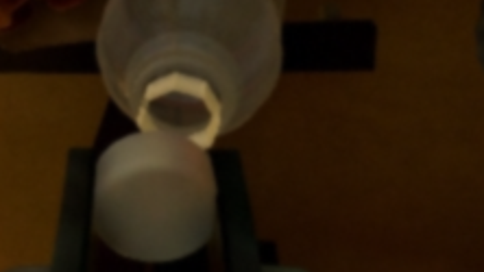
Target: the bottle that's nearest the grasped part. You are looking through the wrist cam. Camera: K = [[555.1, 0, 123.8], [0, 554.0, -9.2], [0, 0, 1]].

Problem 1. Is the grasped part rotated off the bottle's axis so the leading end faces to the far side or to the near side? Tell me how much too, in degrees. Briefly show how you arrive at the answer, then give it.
If it were straight, the grasped part would be seen about 40° from end-on
It's seen about 40° from end-on
Its back end leans 40 - 40 = 0°
So: 0°
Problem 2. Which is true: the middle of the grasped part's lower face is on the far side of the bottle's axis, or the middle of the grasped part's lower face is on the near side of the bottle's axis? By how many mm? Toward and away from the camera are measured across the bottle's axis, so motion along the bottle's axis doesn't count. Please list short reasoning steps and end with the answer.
Leading end at (154, 181), bottle at (178, 122)
Gap along the axis ≈ 26.3 mm
Pushed straight on, it lands at (165, 117)
Its miss has a component of 2.9 px to the near side
Scale that way ≈ 3.13 px/mm
Offset = 2.9 / 3.13 = 0.9 mm
So: Near side, 0.9 mm
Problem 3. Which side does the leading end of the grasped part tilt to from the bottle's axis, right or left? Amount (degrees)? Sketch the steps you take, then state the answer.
Leading end at (154, 181)
10 mm back along its center line: (155, 214)
If it were straight, that would be at (149, 213)
The difference has a component of 6.9 px right
At about 4.78 px/mm, that's 6.9 / 4.78 = 1.4 mm
Its back end leans asin(1.4 / 10) = 8° that way, so its leading end points left
So: Left, 8°
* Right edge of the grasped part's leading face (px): (215, 187)
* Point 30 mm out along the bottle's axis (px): (168, 199)
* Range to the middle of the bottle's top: 15.5 cm
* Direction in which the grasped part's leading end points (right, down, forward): [0.02, -0.37, 0.93]
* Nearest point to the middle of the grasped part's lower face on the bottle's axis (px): (169, 187)
